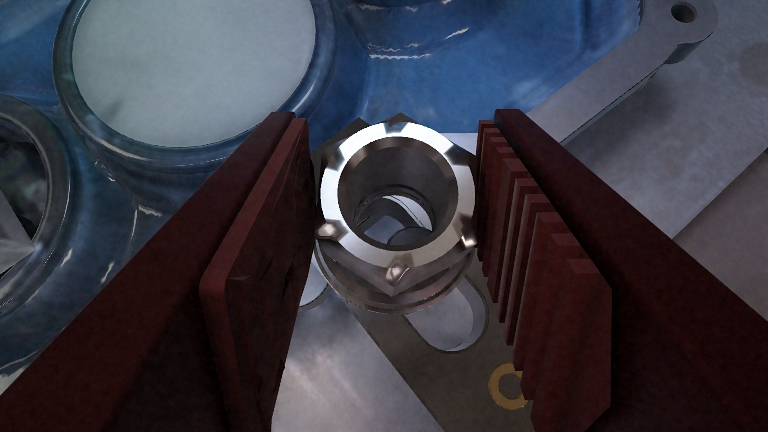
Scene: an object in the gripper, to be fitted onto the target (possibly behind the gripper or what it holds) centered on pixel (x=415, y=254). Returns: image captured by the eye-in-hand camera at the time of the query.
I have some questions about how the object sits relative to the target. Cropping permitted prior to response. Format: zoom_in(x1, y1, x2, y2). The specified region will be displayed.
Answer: zoom_in(280, 130, 510, 360)
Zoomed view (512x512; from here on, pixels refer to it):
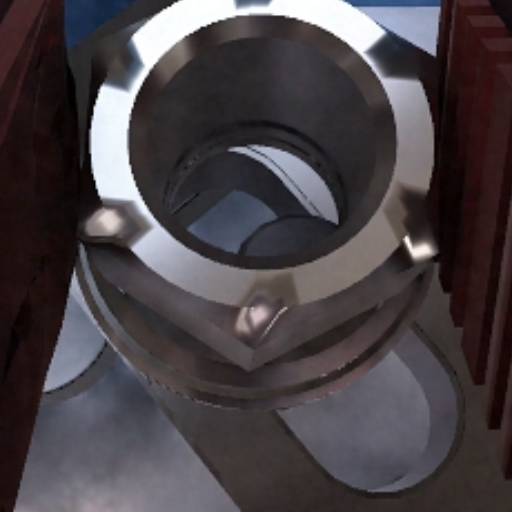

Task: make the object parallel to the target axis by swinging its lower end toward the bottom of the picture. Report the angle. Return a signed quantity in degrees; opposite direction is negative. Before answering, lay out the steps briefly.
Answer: Lower end at [253, 227]
20 mm back along its center line: [260, 160]
If it were straight, that would be at [256, 156]
The difference has a component of 4.0 px toward the bottom of the picture
At about 13.66 px/mm, that's 4.0 / 13.66 = 0.3 mm
Its back end leans asin(0.3 / 20) = 1° that way, so its lower end points toward the top of the picture
Final answer: 1

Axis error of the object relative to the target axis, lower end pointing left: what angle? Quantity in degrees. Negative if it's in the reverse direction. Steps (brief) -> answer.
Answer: Lower end at [253, 227]
20 mm back along its center line: [260, 160]
If it were straight, that would be at [256, 156]
The difference has a component of 3.7 px right
At about 14.38 px/mm, that's 3.7 / 14.38 = 0.3 mm
Its back end leans asin(0.3 / 20) = 1° that way, so its lower end points left
Final answer: 1

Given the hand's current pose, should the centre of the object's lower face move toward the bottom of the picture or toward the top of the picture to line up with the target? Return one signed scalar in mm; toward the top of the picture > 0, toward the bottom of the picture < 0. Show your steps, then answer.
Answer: Lower end at [253, 227], target at [302, 278]
Gap along the axis ≈ 12.6 mm
Pushed straight on, it lands at [252, 257]
Its miss has a component of 20.4 px toward the top of the picture
Scale that way ≈ 9.74 px/mm
Offset = 20.4 / 9.74 = 2.1 mm
Final answer: -2.1
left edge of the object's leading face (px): [73, 226]
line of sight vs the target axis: 12 degrees
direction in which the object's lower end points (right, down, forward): [0.00, 0.27, 0.96]
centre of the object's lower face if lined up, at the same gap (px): [310, 249]
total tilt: 1 degree
